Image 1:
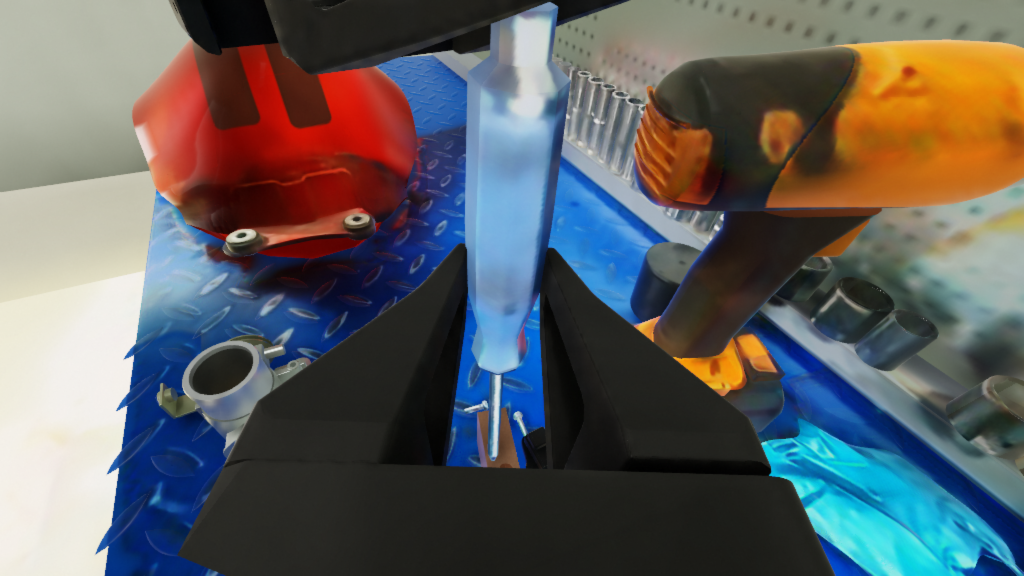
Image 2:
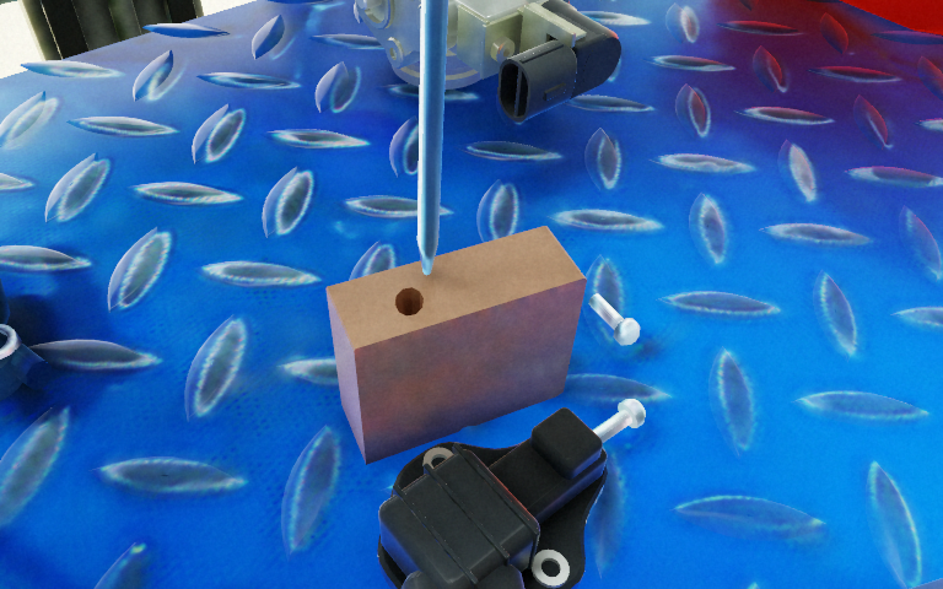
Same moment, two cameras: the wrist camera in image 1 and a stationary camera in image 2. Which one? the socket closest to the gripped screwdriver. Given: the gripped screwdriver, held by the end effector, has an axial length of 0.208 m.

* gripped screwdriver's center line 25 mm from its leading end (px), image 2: (427, 172)
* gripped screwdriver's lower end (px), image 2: (427, 271)
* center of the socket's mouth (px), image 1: (506, 468)
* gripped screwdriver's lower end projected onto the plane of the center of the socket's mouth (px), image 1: (492, 459)

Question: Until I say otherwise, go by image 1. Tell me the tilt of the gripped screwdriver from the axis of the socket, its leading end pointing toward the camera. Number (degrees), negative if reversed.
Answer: 0

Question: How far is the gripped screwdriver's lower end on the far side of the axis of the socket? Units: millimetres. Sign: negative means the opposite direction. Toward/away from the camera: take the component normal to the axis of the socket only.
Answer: +4.0

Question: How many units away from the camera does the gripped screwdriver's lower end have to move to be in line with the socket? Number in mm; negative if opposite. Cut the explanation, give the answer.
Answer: -4.0

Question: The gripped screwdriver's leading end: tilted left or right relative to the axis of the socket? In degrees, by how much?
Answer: 0°
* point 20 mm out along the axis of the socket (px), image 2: (407, 224)
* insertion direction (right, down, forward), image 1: [-0.07, 0.71, 0.70]
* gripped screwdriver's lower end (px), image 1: (492, 459)
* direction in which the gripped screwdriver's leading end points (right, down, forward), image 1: [-0.06, 0.71, 0.70]
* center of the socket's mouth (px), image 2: (409, 301)
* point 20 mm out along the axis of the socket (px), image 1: (508, 453)
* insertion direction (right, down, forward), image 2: [-0.04, 0.68, 0.73]
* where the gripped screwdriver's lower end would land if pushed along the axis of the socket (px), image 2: (427, 271)

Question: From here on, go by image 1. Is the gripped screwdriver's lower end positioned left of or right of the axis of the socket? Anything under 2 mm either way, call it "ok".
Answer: left

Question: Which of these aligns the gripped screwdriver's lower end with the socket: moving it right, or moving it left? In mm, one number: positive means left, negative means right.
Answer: -8.0
